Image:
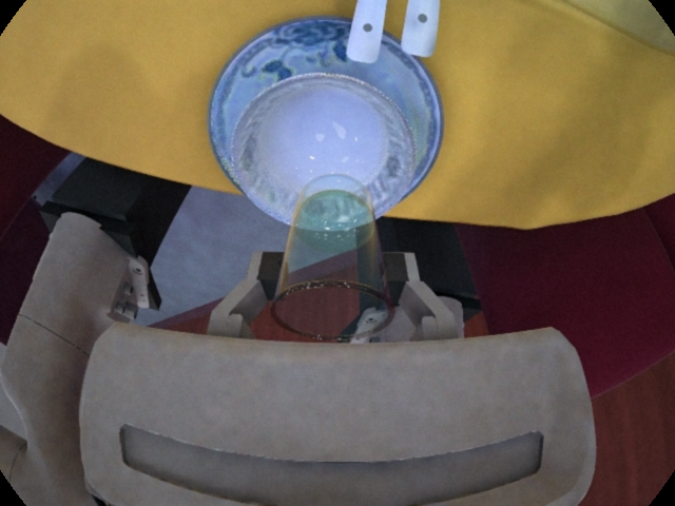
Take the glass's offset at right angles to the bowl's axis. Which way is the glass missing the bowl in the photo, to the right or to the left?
It's missing it to the right.
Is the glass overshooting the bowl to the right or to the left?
right
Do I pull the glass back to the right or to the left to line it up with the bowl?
left
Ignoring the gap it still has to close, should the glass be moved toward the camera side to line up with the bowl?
Yes
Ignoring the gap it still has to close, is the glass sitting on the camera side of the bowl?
No
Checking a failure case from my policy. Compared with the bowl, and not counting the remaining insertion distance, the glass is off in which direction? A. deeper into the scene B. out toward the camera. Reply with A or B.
A
